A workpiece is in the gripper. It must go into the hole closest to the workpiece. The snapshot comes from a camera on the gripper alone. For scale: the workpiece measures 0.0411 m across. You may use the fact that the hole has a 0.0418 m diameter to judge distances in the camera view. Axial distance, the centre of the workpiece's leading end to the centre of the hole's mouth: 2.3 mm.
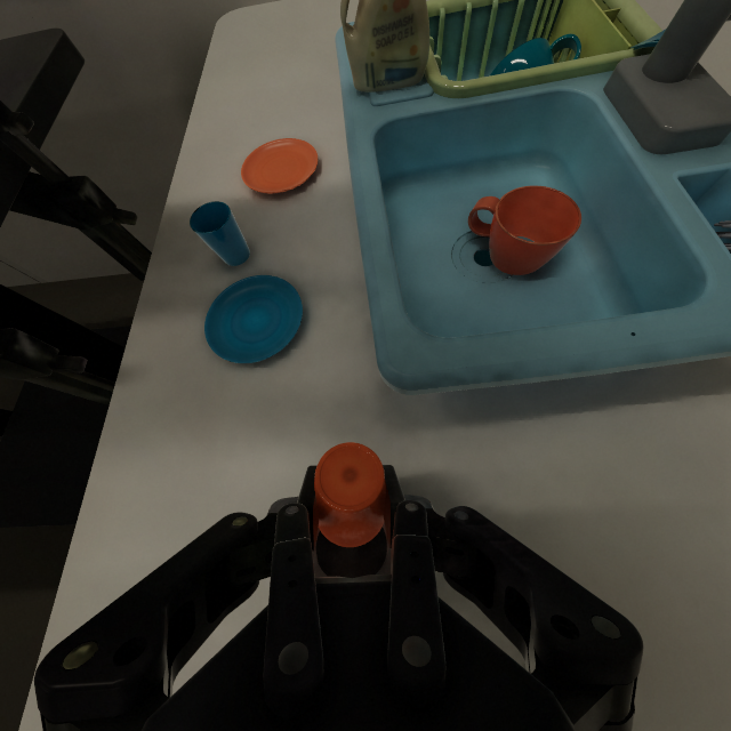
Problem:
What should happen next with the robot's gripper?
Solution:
Shift the workpiece 1 mm right and 15 mm toward the bottom of the picture. Then slide it straight in.
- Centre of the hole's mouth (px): (351,537)
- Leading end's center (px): (350,505)
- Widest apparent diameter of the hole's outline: 88 px
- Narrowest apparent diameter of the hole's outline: 77 px
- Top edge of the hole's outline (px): (352,497)
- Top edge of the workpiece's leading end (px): (351,470)
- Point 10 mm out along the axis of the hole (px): (351,533)
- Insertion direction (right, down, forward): [-0.03, 0.65, 0.76]
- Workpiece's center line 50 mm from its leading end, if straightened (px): (349,472)
